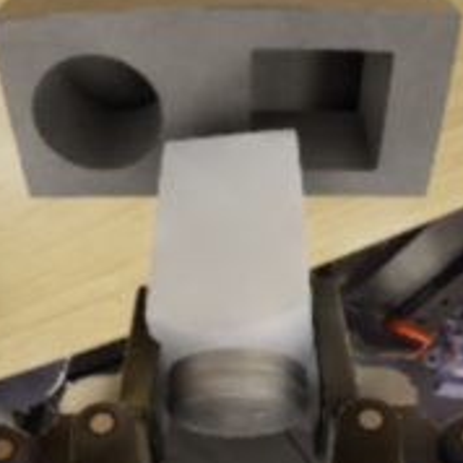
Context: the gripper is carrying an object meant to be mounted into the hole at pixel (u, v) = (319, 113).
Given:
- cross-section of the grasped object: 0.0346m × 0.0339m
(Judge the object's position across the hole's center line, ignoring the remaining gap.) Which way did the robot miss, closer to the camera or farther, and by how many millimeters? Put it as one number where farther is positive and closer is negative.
+12.7 mm

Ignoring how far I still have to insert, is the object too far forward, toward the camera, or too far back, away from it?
It's too far back.

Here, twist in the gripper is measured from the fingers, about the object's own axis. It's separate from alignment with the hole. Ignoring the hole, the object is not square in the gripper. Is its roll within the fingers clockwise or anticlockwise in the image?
Anticlockwise

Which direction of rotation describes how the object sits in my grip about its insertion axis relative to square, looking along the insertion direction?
Counterclockwise

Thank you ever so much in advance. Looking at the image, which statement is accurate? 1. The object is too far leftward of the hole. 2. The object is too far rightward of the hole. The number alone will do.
1

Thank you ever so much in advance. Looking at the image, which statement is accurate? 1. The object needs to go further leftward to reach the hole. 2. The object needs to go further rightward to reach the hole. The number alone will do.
2

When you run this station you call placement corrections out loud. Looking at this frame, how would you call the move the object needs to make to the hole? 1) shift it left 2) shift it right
2

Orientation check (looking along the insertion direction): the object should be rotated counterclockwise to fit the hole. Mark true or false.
False

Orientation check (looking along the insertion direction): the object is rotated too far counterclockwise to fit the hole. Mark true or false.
True

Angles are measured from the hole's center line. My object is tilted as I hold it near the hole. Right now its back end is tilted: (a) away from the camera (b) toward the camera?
a
